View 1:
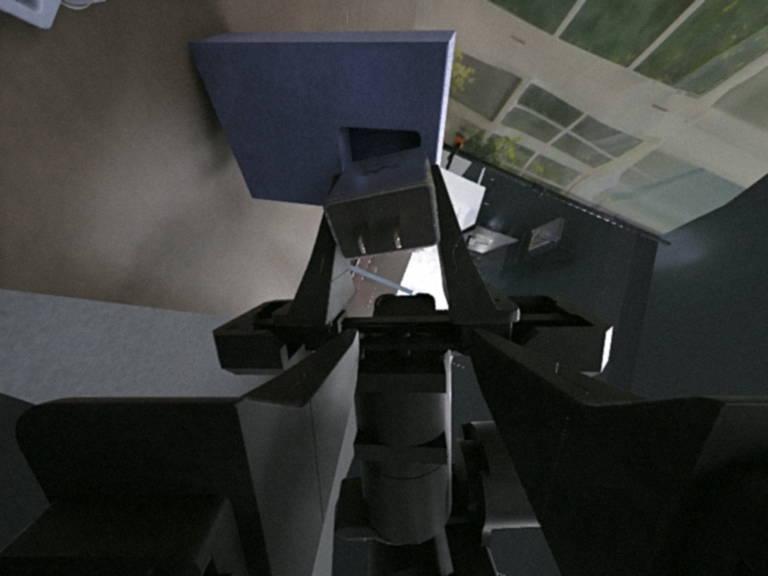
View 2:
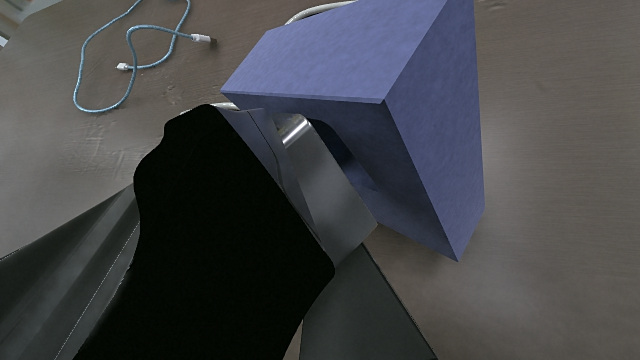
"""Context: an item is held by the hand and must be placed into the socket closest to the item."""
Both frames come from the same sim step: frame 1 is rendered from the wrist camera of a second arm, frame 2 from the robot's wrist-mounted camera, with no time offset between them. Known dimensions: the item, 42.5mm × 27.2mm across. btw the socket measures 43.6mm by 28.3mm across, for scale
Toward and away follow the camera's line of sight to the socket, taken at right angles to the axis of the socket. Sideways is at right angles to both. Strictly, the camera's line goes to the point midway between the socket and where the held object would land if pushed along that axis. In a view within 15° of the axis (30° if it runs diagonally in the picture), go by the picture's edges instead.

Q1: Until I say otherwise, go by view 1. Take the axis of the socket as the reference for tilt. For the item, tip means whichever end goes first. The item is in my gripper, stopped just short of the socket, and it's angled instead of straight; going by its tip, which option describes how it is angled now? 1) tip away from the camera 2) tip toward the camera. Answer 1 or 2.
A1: 1
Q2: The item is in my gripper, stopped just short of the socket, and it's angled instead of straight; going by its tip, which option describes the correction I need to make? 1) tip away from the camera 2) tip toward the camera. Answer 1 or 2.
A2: 2
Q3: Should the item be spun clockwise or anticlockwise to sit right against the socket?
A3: clockwise
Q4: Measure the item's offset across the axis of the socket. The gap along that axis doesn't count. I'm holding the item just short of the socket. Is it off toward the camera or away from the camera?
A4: It's off away from the camera.
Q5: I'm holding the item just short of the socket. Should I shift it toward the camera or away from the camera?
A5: I should shift it toward the camera.
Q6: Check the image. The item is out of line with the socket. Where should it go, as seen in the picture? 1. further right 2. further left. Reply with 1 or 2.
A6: 2
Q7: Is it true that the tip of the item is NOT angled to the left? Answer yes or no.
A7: no
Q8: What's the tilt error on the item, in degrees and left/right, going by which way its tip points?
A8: 5° left
